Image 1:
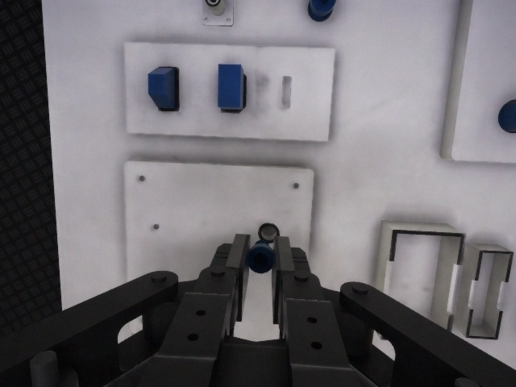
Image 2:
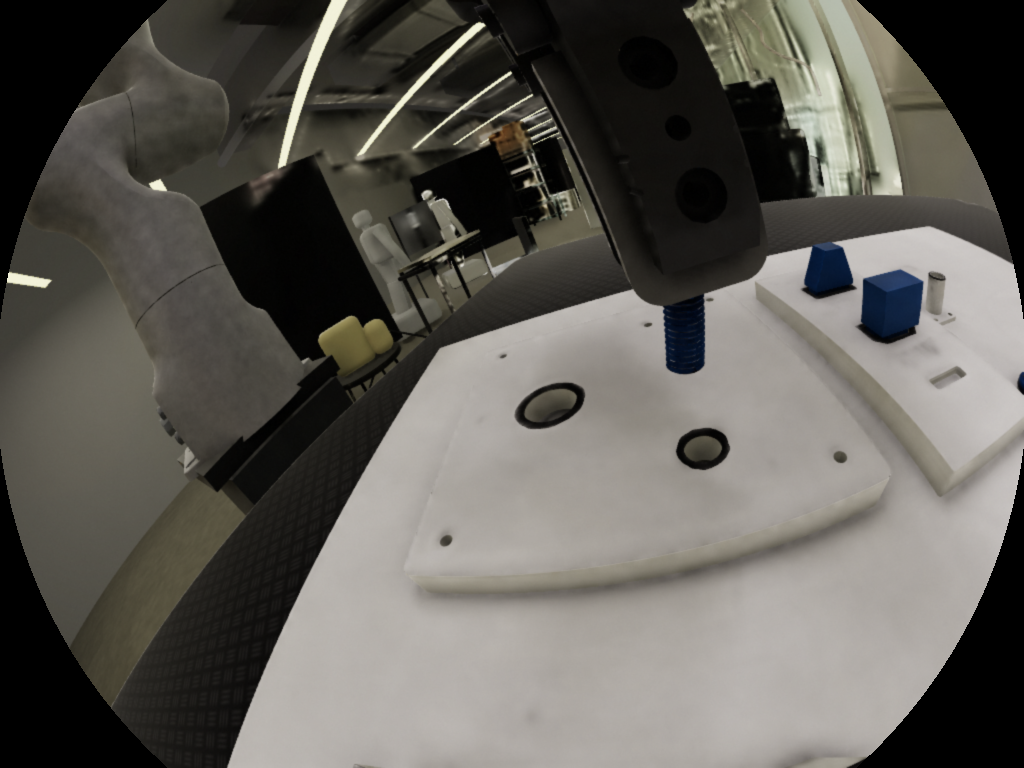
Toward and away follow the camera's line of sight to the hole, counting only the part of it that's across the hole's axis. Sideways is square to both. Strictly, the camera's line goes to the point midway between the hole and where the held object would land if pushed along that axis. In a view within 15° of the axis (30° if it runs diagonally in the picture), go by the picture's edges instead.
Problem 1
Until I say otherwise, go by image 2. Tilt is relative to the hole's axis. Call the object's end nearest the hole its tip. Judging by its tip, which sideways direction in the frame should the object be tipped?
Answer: Right
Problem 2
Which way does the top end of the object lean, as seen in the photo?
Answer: Right
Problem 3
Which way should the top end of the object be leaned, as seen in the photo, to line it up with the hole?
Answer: Left
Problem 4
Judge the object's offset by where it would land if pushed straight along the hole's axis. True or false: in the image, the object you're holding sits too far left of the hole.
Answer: True
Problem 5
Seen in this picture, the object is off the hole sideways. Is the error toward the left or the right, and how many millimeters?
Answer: Toward the left, 2.2 mm
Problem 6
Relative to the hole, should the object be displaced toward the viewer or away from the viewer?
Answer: Toward the viewer
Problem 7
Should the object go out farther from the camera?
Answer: No
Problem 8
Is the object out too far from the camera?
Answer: Yes
